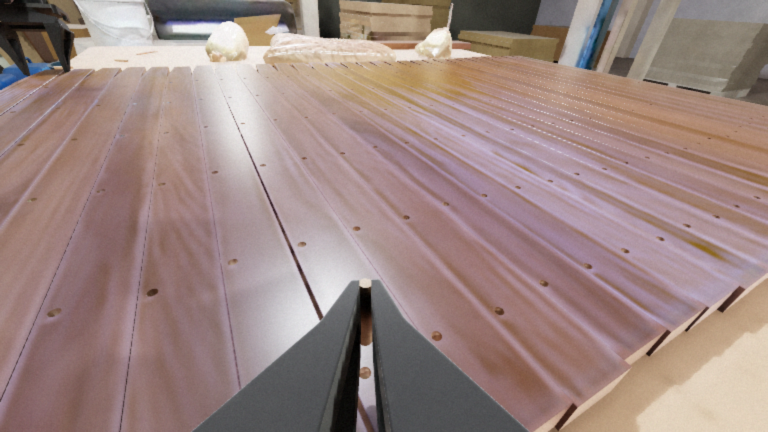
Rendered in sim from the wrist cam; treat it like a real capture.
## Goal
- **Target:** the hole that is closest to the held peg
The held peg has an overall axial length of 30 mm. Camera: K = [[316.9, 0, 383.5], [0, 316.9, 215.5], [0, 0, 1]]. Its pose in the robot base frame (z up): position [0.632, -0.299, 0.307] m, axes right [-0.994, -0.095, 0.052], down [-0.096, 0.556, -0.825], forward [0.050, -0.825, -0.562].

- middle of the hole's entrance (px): (364, 372)
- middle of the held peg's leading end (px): (365, 340)
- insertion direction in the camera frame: [-0.05, 0.83, 0.56]

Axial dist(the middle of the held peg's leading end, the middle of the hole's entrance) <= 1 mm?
no
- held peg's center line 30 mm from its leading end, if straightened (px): (367, 287)
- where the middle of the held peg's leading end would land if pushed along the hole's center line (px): (364, 371)

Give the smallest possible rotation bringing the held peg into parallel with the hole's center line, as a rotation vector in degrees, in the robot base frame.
[-4, -2, 0]

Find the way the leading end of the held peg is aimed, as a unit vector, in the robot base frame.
[-0.03, 0.07, -1.00]

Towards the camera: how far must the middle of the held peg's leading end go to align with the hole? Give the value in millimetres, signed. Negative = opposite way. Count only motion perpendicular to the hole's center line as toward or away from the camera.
1

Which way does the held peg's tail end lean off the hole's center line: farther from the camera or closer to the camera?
farther

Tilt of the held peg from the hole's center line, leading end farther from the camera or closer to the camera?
closer
